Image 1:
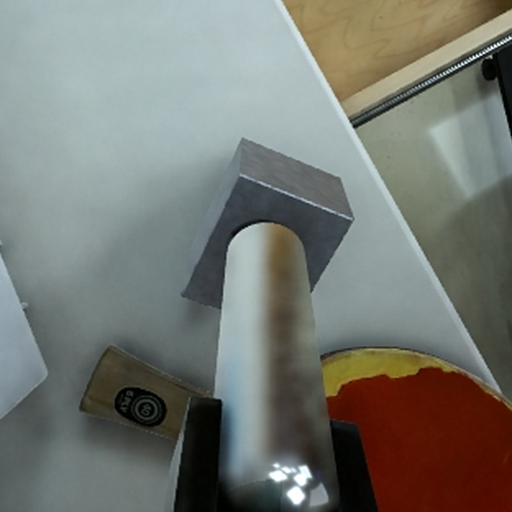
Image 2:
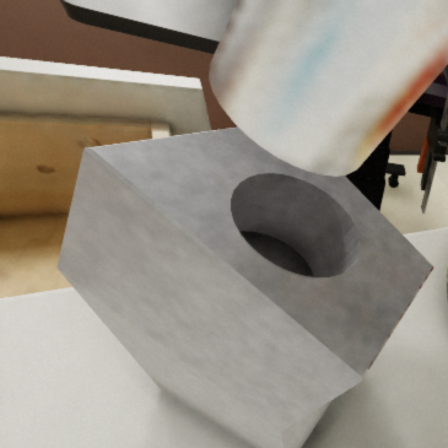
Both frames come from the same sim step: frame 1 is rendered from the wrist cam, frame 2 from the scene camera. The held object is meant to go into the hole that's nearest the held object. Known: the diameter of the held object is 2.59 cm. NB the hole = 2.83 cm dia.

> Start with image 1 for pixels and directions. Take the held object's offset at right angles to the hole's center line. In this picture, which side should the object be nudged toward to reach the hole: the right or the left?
It should be nudged toward the left.

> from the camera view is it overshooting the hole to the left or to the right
to the right

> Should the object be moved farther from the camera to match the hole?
Yes
